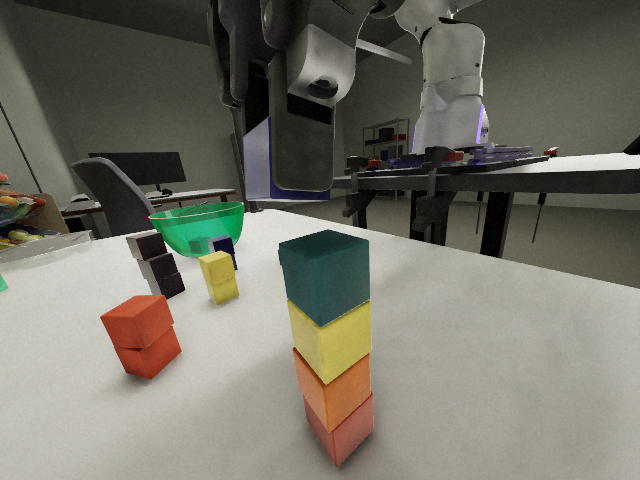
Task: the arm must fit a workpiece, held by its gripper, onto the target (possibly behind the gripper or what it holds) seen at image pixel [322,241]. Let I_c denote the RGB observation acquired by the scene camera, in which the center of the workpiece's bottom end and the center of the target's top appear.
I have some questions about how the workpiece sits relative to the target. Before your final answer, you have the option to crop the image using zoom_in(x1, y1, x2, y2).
zoom_in(190, 90, 390, 290)
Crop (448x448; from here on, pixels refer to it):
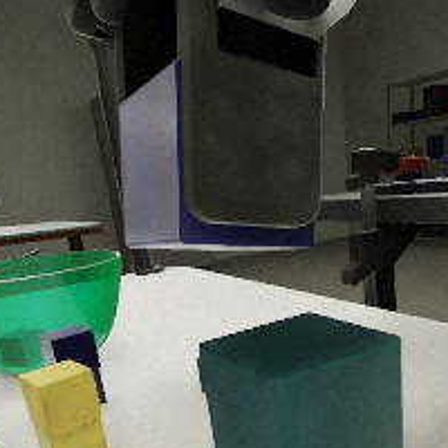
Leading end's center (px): [217, 248]
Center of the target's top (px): [295, 338]
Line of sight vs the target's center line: 72°
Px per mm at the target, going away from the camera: 1.9
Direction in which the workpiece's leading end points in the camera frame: [-0.01, 0.99, 0.15]
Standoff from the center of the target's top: 15.1 mm
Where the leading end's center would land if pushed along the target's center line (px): [228, 327]

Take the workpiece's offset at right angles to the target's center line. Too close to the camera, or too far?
Too far.

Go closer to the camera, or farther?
Closer.

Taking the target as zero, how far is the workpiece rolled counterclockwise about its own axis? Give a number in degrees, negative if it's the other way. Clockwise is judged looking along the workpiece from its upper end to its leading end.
2

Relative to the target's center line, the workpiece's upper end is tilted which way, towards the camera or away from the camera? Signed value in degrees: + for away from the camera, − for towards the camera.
9

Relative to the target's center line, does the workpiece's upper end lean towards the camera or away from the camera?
Away

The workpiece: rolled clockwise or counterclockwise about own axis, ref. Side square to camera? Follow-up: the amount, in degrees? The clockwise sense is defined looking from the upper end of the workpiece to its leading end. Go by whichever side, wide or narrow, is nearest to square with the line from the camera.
Counterclockwise, 29°

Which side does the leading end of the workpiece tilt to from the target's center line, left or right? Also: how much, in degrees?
Left, 6°

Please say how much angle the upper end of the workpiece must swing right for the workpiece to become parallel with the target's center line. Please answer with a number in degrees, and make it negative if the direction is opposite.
-6
